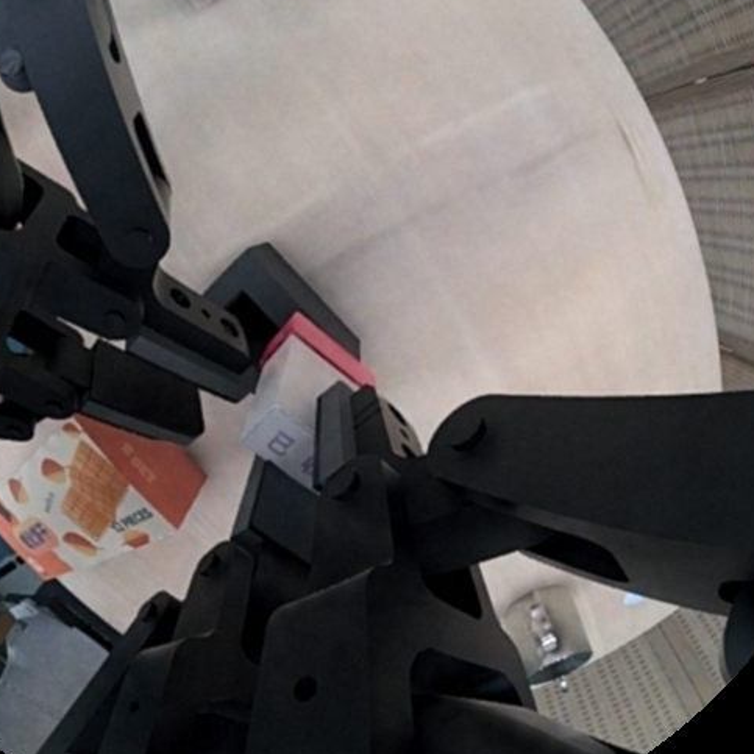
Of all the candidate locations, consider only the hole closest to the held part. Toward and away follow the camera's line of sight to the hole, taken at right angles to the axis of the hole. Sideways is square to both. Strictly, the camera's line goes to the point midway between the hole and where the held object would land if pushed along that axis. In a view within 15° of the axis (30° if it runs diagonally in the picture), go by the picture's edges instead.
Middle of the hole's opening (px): [258, 340]
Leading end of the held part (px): [321, 360]
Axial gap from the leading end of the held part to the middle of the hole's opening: 17.2 mm
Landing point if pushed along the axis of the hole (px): [325, 345]
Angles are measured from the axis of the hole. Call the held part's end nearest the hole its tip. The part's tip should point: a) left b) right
b
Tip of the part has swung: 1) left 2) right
1
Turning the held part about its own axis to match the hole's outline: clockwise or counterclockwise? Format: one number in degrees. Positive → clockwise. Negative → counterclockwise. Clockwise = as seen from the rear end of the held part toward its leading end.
7
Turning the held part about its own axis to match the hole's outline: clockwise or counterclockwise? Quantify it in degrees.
7 degrees clockwise
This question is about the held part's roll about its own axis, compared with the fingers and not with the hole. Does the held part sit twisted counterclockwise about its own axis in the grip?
Yes
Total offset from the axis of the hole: 28.5 mm
